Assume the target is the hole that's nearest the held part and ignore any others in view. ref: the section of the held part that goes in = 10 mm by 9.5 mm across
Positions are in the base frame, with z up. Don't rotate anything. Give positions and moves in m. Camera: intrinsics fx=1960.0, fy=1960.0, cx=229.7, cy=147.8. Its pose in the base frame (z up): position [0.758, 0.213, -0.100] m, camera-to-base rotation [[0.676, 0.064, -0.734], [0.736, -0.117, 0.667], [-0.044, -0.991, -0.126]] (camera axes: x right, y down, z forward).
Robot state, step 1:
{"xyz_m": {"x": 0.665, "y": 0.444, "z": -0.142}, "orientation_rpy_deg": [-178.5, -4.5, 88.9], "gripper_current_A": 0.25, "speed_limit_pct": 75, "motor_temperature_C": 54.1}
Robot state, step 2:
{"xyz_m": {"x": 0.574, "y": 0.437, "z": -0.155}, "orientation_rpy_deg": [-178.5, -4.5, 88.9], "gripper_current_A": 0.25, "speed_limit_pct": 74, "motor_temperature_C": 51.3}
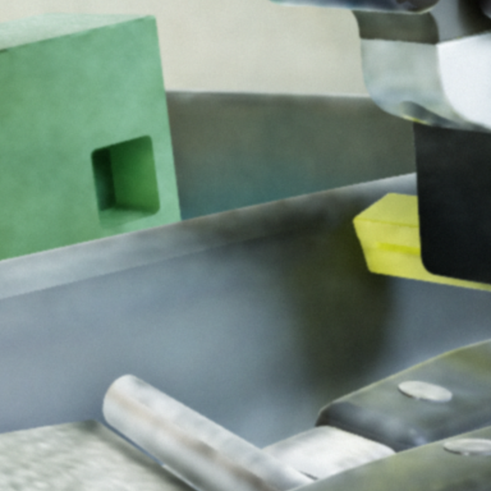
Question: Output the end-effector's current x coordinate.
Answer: 0.574 m
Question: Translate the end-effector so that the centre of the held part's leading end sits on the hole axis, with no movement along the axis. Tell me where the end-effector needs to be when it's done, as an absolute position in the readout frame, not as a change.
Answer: {"x": 0.574, "y": 0.437, "z": -0.152}
